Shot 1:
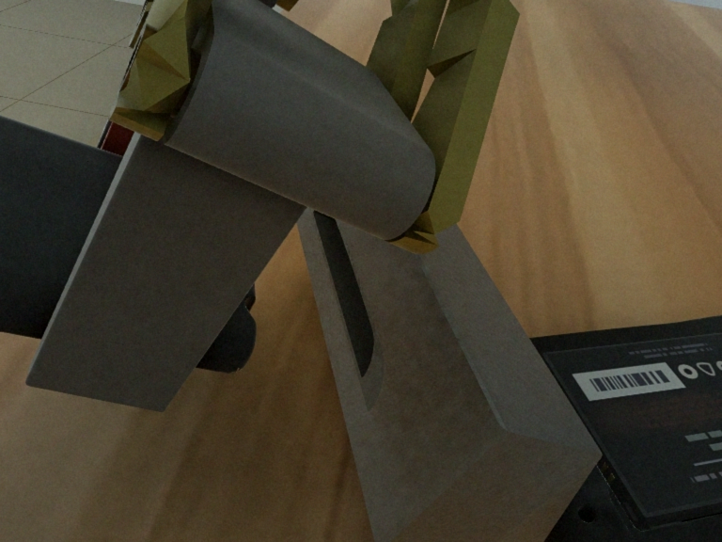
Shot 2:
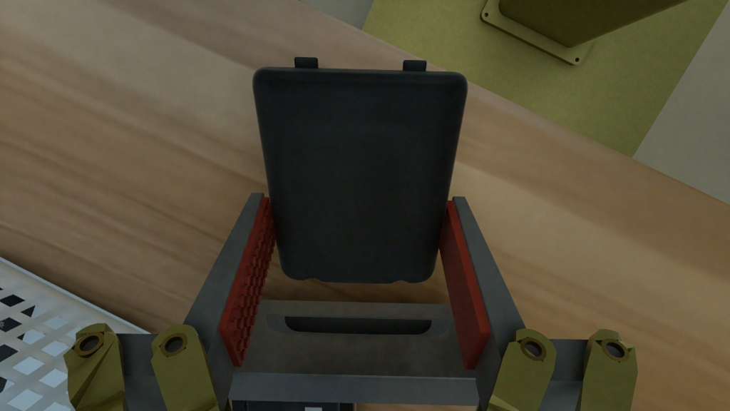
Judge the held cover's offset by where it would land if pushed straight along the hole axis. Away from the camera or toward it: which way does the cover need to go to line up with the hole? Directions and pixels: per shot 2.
toward

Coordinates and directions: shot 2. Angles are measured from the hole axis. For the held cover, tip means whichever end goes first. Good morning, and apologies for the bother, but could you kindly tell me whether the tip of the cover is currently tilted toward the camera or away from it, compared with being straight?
Toward

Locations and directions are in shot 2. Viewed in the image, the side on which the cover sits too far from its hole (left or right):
Left

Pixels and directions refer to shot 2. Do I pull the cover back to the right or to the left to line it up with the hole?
right

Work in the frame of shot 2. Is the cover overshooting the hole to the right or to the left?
left
